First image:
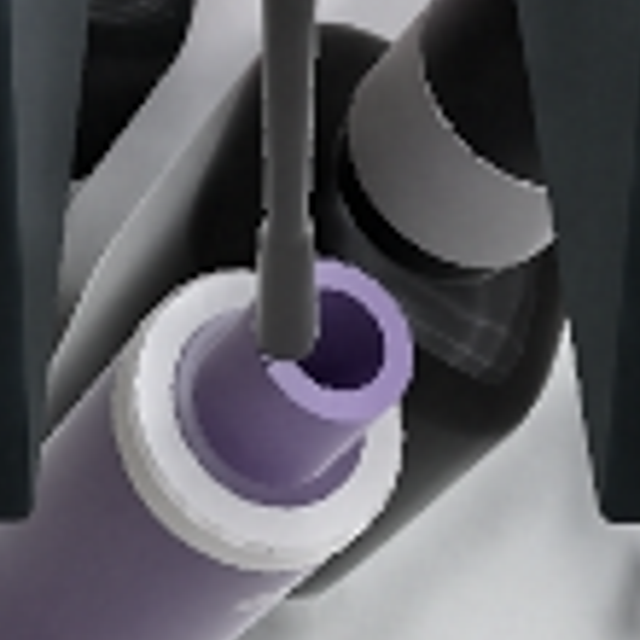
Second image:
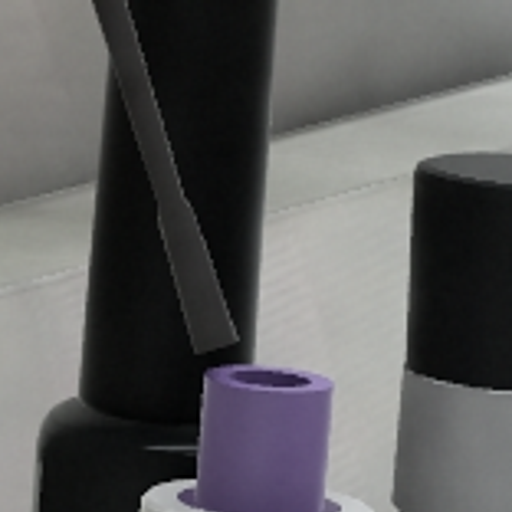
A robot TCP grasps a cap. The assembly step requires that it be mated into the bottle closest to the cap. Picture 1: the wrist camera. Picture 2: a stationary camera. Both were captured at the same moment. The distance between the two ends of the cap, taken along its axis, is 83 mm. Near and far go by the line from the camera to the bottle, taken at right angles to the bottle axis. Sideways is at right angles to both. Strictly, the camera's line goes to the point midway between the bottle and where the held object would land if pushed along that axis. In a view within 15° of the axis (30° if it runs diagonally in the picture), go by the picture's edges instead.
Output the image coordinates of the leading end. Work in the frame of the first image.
(286, 334)

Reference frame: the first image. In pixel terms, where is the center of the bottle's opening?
(335, 339)

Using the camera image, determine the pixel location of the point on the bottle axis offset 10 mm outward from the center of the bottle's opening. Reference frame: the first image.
(400, 271)

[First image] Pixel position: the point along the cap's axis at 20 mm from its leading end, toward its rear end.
(287, 156)

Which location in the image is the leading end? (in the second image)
(216, 347)

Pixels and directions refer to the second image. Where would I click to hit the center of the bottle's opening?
(269, 378)

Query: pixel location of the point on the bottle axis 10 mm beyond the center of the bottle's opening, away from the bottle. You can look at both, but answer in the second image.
(278, 264)

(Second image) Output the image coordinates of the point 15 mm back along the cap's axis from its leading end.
(164, 180)

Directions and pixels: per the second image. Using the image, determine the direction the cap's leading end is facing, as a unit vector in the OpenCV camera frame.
[0.30, 0.95, 0.07]

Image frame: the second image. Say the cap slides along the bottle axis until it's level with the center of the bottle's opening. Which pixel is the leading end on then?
(214, 376)

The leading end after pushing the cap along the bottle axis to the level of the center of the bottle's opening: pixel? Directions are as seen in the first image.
(271, 350)

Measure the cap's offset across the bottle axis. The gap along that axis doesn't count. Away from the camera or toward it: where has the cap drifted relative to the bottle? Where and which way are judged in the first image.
Toward it

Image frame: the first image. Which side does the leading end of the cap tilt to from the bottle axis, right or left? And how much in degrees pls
20° right

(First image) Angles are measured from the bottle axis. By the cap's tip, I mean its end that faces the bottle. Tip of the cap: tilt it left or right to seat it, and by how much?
Left by 20°

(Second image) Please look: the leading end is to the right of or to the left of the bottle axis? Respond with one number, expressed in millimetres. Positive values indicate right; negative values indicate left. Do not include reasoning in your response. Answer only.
-4.7

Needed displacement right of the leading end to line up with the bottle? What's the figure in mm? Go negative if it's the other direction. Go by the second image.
4.7

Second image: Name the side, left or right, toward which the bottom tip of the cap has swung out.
right

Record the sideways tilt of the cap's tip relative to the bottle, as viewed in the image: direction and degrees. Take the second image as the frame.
Right, 22°
